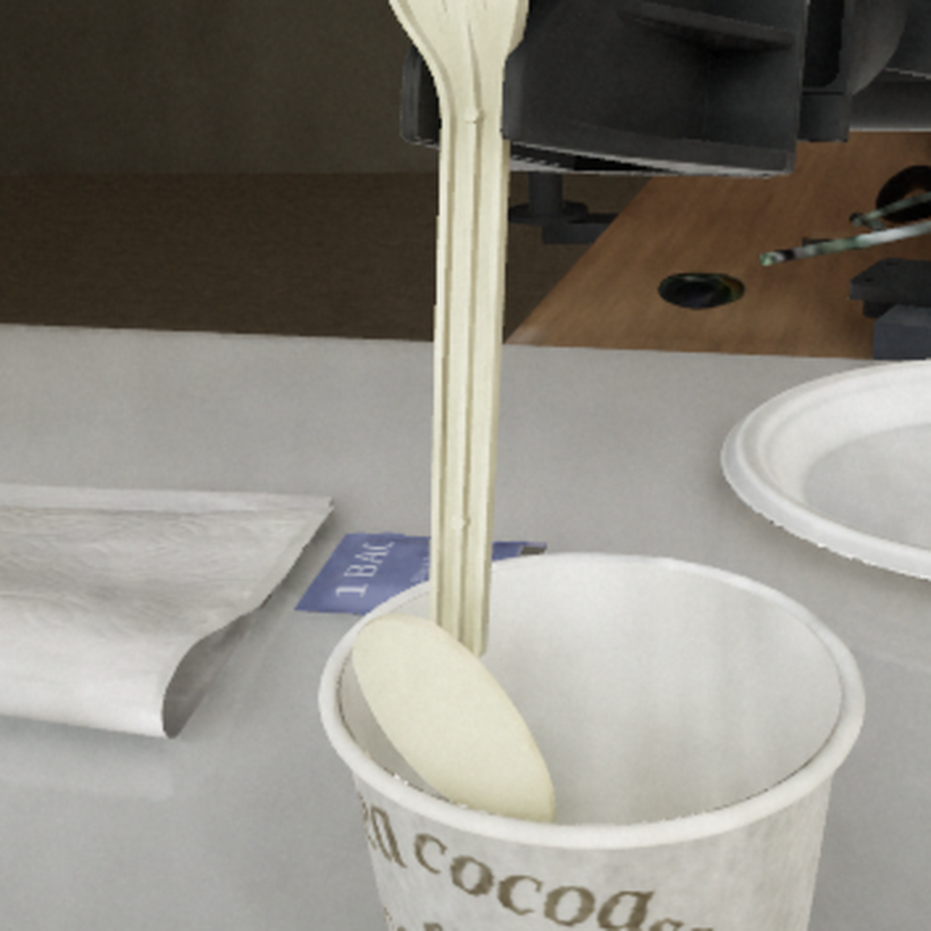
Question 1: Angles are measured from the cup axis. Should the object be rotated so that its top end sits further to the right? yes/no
no

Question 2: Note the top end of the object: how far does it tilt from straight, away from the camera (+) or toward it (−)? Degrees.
9°

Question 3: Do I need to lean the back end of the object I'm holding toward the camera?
Yes.

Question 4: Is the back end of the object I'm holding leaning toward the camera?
No.

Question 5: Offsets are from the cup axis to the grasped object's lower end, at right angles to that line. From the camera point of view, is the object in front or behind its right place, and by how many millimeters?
In front, 3 mm

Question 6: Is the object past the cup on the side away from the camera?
No

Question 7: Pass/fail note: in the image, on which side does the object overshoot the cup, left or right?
Left

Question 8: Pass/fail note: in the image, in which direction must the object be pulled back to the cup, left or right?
Right

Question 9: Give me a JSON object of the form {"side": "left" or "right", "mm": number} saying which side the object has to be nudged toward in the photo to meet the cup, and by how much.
{"side": "right", "mm": 21}
